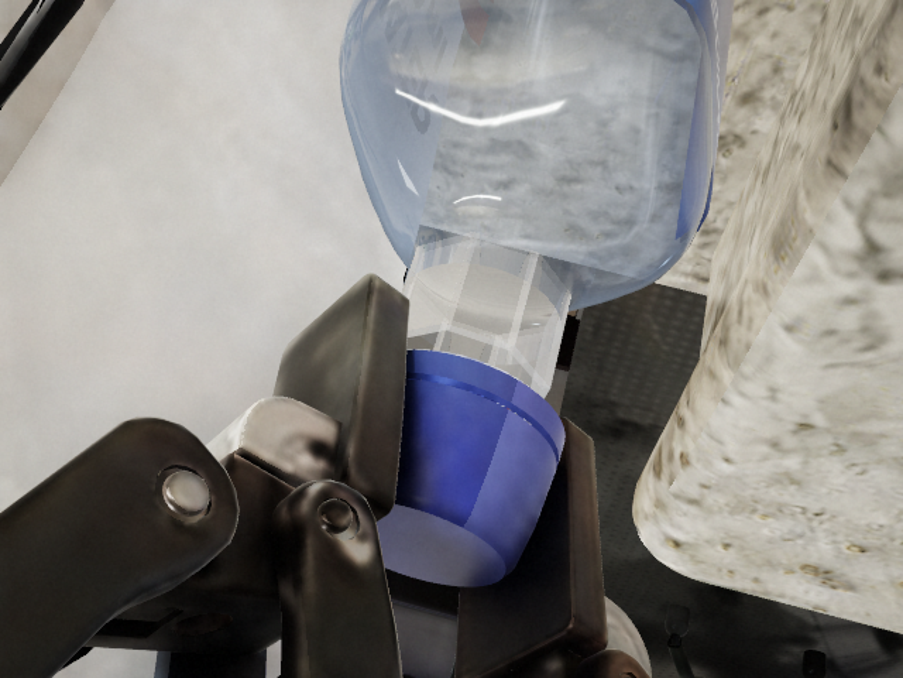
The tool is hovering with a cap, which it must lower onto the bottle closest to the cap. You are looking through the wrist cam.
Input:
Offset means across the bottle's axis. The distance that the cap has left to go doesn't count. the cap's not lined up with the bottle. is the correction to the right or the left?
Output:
to the left
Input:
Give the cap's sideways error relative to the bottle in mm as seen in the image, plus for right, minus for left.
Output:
+1 mm
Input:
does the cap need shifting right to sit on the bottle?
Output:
no
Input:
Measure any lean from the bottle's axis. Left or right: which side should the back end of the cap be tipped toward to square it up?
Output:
Right
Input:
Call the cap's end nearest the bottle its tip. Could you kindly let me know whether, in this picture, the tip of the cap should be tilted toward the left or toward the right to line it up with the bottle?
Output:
The tip should be tilted toward the left.
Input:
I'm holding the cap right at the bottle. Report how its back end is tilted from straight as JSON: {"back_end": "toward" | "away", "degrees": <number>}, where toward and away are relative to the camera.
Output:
{"back_end": "away", "degrees": 3}
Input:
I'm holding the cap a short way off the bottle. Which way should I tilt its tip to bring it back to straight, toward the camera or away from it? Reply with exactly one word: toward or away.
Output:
away
